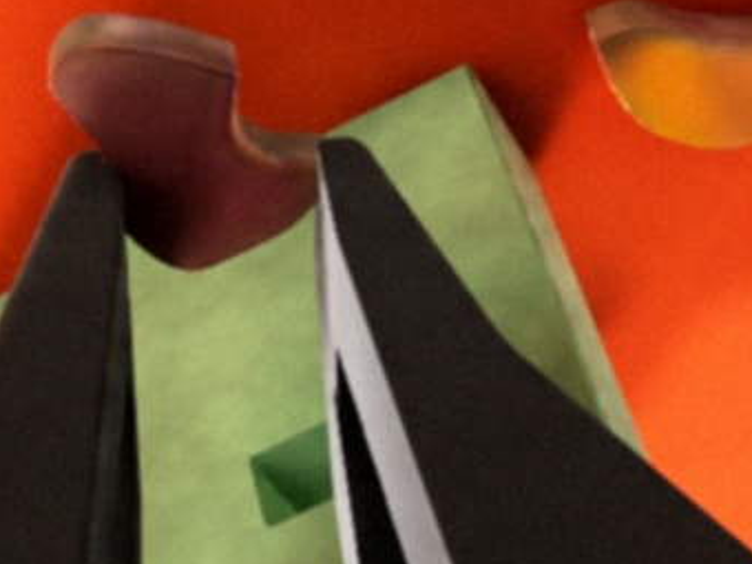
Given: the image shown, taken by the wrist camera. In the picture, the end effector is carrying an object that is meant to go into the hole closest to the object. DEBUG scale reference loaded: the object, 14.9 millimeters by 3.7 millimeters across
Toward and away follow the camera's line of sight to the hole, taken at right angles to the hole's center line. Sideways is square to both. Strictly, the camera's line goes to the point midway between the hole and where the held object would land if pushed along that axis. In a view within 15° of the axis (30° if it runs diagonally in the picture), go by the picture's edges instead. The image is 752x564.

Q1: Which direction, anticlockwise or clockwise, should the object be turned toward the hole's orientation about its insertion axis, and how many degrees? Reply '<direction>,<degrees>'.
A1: anticlockwise,4

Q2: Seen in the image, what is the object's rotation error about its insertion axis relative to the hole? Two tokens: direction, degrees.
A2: clockwise 4

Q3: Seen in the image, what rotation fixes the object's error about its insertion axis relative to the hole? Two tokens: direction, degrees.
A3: anticlockwise 4

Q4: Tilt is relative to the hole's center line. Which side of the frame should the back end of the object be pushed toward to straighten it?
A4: Right

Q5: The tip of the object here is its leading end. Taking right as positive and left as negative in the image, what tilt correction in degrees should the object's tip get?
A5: -3°

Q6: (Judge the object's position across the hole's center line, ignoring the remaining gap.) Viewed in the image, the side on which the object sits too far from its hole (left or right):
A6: Right

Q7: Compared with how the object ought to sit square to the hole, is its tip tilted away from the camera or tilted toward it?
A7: Toward it

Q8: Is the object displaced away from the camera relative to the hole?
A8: No

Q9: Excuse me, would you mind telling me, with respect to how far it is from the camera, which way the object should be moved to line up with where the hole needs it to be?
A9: Farther from the camera

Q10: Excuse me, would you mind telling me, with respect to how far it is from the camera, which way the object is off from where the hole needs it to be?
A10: Too near the camera
